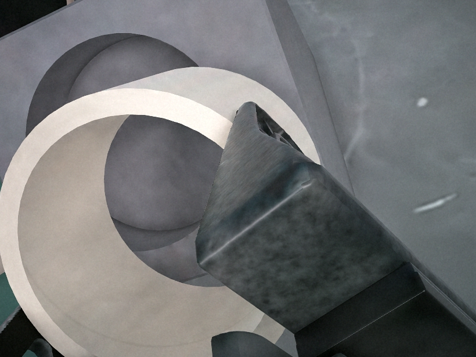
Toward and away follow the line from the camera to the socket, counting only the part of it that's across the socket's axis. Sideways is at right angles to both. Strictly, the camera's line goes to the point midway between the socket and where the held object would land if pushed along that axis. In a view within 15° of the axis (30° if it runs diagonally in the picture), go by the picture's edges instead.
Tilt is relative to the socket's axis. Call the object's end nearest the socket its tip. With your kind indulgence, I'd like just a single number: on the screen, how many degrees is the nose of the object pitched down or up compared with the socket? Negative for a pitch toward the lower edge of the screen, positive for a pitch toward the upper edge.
+3°
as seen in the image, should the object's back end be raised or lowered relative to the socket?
it should be raised.
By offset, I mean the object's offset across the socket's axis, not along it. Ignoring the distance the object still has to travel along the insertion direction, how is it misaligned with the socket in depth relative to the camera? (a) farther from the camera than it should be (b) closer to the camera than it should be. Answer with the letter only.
b
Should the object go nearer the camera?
No
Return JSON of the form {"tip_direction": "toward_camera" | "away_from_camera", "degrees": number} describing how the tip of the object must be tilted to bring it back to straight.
{"tip_direction": "away_from_camera", "degrees": 3}
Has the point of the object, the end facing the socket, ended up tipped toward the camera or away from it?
Toward the camera
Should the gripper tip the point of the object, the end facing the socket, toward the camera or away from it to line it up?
Away from it
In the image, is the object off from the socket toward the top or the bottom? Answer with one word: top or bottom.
bottom
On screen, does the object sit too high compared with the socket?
No
